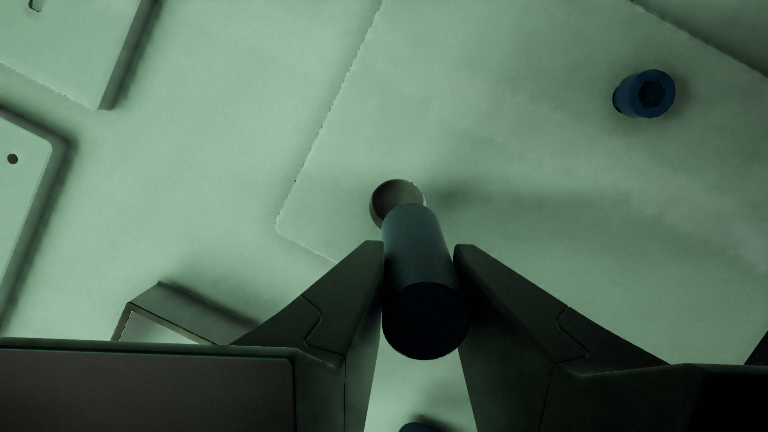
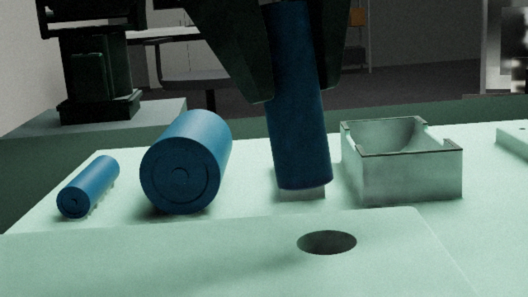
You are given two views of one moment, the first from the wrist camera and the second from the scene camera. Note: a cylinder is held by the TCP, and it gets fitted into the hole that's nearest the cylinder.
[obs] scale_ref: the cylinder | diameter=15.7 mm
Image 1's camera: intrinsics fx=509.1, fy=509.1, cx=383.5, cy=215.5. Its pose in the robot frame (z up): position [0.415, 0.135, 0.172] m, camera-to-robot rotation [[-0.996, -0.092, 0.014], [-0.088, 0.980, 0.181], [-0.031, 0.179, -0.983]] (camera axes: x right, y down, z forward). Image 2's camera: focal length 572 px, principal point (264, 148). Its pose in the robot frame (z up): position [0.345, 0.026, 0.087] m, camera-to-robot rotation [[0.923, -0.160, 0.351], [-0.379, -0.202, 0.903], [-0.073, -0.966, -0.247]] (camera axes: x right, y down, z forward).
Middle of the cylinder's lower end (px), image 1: (410, 230)
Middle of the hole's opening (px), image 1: (397, 207)
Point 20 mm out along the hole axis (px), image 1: (397, 219)
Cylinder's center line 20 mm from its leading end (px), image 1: (415, 259)
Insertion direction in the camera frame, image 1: [0.03, -0.18, 0.98]
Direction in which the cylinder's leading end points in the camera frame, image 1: [-0.01, -0.31, 0.95]
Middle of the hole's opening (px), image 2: (326, 241)
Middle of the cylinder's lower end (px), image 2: (305, 183)
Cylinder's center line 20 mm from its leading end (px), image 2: (294, 112)
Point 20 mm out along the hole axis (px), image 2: (323, 174)
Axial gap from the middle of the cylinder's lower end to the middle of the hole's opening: 17.1 mm
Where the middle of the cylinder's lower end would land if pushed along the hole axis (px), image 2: (309, 240)
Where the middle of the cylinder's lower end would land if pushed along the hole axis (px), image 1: (409, 218)
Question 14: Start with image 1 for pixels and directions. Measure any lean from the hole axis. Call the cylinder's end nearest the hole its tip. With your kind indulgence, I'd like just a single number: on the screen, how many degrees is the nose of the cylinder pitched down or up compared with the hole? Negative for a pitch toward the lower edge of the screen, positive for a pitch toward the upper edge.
+8°
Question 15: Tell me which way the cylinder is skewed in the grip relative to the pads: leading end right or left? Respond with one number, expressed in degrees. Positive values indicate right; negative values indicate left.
0
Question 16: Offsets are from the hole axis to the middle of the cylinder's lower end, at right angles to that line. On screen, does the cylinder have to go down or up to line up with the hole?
Up
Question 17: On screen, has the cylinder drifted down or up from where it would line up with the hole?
Down
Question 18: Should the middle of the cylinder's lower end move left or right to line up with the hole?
Left
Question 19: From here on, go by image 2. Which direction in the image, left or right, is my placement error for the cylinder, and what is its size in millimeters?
Left, 4.9 mm
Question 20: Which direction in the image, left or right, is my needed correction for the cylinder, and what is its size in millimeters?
Right, 4.9 mm
